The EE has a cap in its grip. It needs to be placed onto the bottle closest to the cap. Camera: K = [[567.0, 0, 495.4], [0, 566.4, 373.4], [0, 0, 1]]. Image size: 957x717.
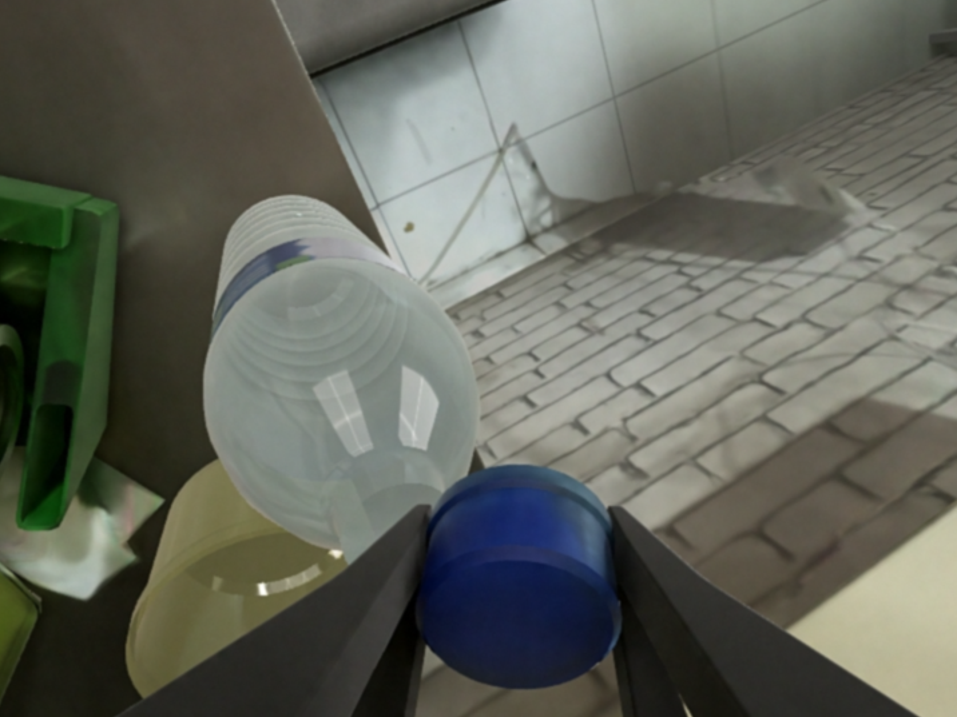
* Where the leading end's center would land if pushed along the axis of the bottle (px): (476, 473)

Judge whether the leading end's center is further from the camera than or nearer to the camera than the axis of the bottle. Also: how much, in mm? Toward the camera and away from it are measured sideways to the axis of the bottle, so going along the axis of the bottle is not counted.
Nearer, 4.5 mm
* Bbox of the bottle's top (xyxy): [340, 483, 456, 580]

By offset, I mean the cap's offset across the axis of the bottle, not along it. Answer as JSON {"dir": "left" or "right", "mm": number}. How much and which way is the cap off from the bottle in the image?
{"dir": "right", "mm": 20.8}
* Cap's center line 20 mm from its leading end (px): (517, 629)
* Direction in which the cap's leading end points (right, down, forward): [0.06, -0.46, 0.88]
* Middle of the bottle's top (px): (400, 533)
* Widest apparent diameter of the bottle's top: 121 px
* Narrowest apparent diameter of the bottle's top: 89 px
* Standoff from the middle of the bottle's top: 24.0 mm

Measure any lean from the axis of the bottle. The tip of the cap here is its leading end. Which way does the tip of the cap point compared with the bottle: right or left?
Right

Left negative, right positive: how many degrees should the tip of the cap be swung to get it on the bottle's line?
-25.3°
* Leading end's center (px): (519, 539)
